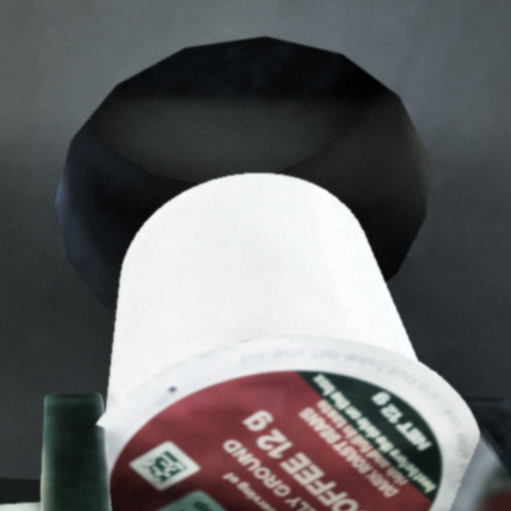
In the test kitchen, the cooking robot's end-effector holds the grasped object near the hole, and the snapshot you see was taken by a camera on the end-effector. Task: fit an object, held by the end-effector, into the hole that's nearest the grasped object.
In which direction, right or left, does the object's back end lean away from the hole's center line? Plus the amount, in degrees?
Right, 1°
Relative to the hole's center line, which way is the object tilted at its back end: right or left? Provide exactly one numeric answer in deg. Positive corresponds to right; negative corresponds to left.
1
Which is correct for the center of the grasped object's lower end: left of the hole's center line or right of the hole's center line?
Left
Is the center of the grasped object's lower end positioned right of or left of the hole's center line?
Left
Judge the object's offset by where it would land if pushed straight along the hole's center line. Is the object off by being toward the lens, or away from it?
Away from the lens, 4.2 mm.
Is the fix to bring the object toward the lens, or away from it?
Toward the lens, 4.2 mm.
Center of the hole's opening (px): [239, 206]
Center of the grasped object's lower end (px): [241, 268]
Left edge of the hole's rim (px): [57, 230]
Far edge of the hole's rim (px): [253, 345]
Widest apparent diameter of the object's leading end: 242 px
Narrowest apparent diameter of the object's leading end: 185 px
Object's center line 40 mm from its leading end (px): [268, 463]
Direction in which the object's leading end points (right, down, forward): [0.02, -0.72, 0.69]
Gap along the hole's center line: 9.8 mm
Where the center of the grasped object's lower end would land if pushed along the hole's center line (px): [238, 229]
